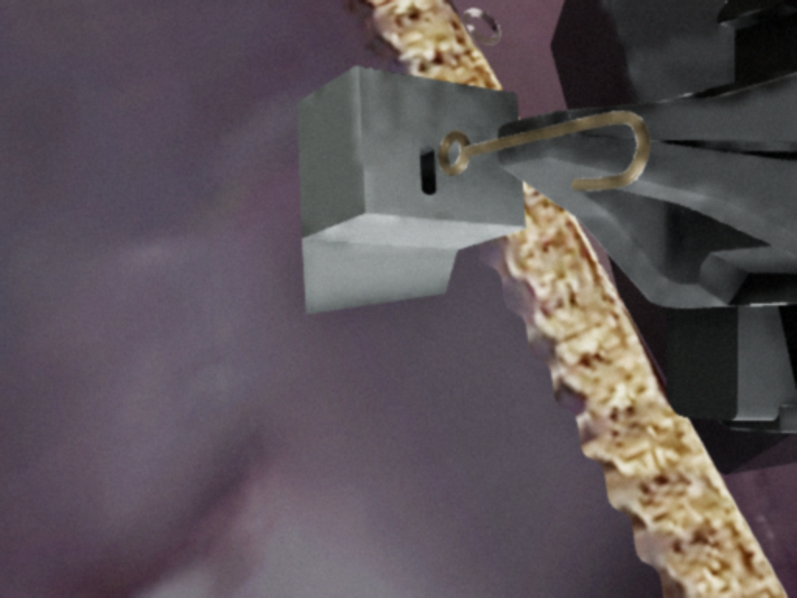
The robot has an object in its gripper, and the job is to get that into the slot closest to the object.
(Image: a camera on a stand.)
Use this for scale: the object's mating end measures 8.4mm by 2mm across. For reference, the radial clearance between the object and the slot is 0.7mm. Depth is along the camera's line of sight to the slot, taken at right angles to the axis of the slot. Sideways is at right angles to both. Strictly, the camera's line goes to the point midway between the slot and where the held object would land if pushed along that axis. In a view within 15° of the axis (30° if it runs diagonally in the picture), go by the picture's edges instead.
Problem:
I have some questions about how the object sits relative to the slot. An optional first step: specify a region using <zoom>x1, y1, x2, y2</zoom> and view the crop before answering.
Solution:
<zoom>340, 30, 550, 240</zoom>
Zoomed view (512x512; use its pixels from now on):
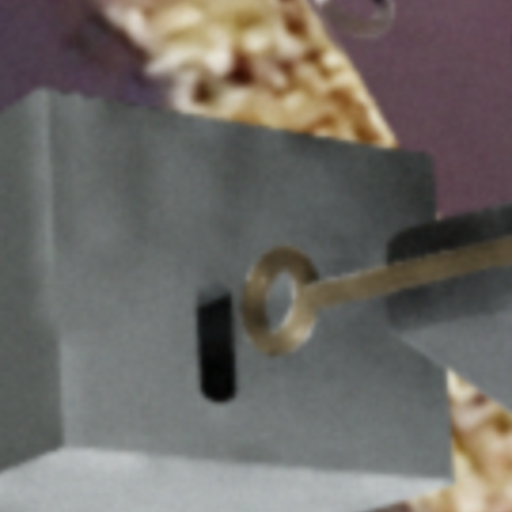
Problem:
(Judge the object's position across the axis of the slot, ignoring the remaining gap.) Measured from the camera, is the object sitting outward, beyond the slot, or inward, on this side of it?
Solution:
Inward
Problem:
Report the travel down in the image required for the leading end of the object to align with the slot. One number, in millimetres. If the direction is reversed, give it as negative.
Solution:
2
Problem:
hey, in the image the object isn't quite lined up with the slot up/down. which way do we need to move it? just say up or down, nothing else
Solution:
down
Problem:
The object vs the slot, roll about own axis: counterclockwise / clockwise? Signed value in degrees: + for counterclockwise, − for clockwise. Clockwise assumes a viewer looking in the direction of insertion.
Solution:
-2
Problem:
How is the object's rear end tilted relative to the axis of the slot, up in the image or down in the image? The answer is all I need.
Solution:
down
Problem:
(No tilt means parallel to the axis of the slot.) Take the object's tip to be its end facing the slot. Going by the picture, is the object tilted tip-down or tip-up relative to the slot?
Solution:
tip-up
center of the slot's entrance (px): [215, 341]
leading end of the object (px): [245, 306]
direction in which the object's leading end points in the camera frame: [-0.59, 0.00, 0.81]
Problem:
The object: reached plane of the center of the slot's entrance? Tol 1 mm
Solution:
no
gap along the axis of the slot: 7 mm
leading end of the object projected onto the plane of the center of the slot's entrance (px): [197, 327]
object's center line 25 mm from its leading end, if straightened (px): [454, 214]
